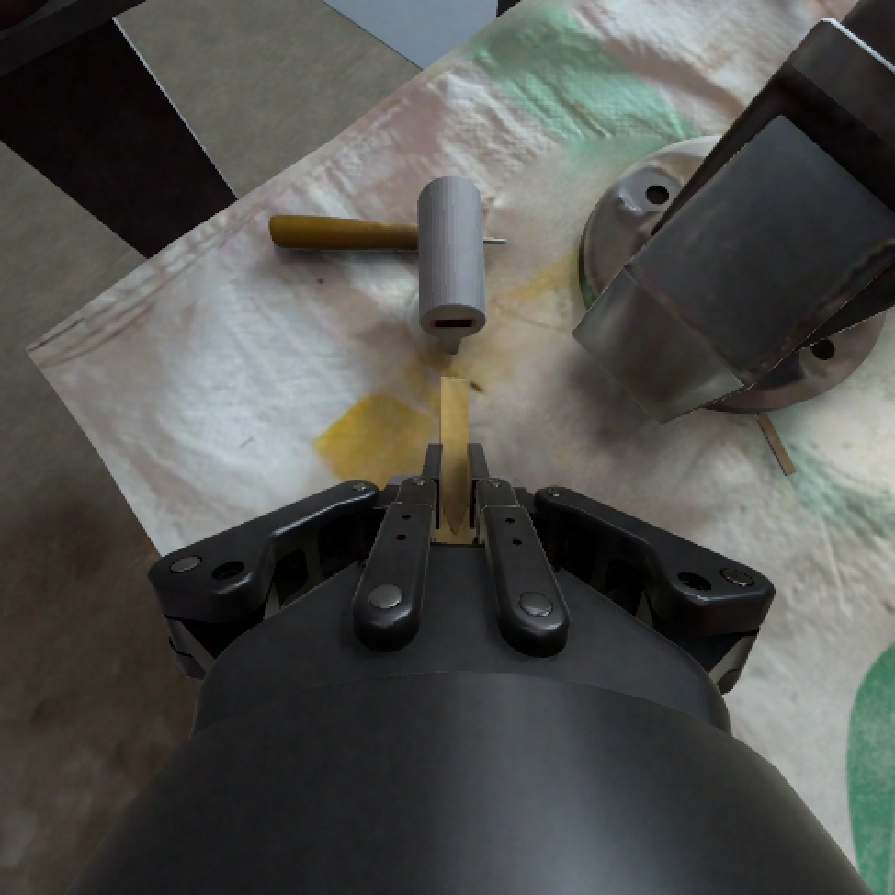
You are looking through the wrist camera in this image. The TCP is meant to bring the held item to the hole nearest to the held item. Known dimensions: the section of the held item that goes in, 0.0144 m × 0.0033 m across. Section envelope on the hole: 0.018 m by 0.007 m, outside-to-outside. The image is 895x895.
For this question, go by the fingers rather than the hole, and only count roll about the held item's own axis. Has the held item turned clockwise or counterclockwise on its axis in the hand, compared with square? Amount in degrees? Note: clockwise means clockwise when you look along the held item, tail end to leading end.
Unclear from this view: somewhere between 27 degrees clockwise and 1 degree counterclockwise. A closer look or another angle would help.
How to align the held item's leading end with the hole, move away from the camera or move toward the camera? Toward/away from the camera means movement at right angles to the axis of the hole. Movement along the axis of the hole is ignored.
toward
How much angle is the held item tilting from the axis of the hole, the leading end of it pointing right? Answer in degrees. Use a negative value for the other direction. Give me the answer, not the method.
1
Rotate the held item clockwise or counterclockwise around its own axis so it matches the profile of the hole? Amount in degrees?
Can't tell exactly from this view: probably between 3 degrees counterclockwise and 31 degrees counterclockwise. A closer look or another angle would help.
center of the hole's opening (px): (452, 323)
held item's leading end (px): (453, 378)
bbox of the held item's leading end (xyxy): [439, 375, 467, 380]
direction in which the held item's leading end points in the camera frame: [-0.01, -0.99, 0.15]
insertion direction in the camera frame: [-0.02, -0.99, 0.13]
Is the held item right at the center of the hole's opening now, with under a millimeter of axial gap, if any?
no
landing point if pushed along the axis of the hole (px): (452, 333)
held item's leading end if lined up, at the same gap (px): (454, 370)
